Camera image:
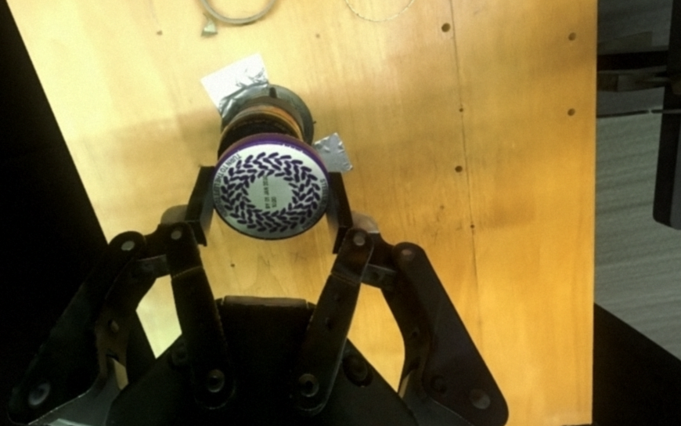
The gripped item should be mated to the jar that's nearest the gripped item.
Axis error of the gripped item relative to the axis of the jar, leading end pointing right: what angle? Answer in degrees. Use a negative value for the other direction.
-2

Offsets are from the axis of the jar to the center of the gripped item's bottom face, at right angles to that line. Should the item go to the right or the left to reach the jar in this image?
The left

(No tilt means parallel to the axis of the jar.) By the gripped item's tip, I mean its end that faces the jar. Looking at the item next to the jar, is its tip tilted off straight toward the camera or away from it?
Its tip is tilted off toward the camera.

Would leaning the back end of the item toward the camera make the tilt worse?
No

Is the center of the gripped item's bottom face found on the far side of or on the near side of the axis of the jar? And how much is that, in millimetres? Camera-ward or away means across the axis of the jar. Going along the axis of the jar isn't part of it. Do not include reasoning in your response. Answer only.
2.5 mm to the near side

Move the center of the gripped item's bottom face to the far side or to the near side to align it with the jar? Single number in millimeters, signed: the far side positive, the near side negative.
2.5

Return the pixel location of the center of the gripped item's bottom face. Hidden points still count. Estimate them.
(270, 185)

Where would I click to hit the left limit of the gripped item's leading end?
(213, 177)

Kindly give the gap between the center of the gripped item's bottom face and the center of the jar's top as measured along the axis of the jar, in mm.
40.7

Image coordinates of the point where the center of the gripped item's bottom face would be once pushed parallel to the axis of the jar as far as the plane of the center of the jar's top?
(272, 164)

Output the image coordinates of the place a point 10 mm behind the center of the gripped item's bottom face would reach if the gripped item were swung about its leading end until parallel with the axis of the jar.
(270, 191)

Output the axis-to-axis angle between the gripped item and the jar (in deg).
13
